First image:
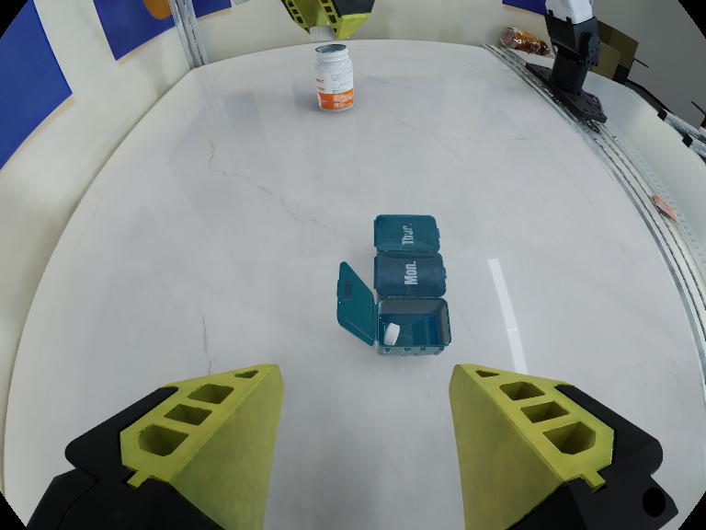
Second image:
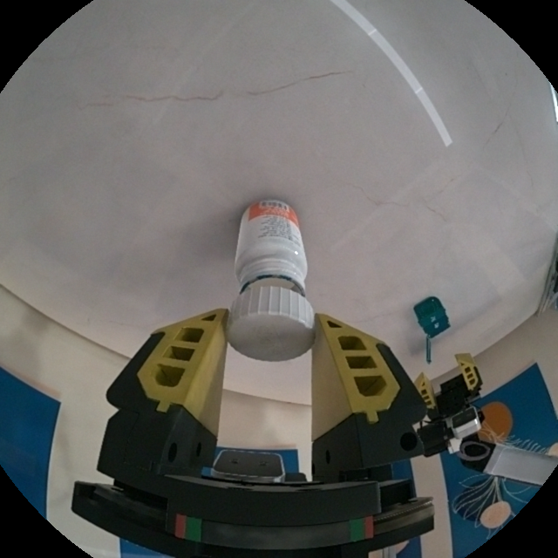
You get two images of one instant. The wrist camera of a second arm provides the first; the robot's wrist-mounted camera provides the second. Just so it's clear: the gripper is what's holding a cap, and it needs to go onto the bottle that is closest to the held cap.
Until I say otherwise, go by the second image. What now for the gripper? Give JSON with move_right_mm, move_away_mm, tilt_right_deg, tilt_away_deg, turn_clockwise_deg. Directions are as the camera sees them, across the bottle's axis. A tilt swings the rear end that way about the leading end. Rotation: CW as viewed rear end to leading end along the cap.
{"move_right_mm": 0.6, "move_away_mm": 0.3, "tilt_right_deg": 5, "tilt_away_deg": 4, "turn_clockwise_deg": 0}
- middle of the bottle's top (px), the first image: (331,47)
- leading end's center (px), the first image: (330,38)
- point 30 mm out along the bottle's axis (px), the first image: (328,23)
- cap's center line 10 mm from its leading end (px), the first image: (329,30)
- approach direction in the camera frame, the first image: [0.05, 0.53, 0.85]
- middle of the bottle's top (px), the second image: (272,298)
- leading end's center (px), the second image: (271,316)
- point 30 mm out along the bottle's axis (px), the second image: (274,348)
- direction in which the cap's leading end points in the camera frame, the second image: [0.03, -0.66, 0.75]
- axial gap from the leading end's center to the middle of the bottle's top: 11.7 mm
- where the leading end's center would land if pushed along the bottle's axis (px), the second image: (270,298)
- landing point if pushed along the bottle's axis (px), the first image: (331,47)
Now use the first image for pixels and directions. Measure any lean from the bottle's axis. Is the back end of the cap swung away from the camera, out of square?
Yes
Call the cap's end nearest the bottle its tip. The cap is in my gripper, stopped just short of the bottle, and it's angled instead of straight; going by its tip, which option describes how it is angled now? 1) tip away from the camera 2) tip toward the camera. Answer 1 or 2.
2
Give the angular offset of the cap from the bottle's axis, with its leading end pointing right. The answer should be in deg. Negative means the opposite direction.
0
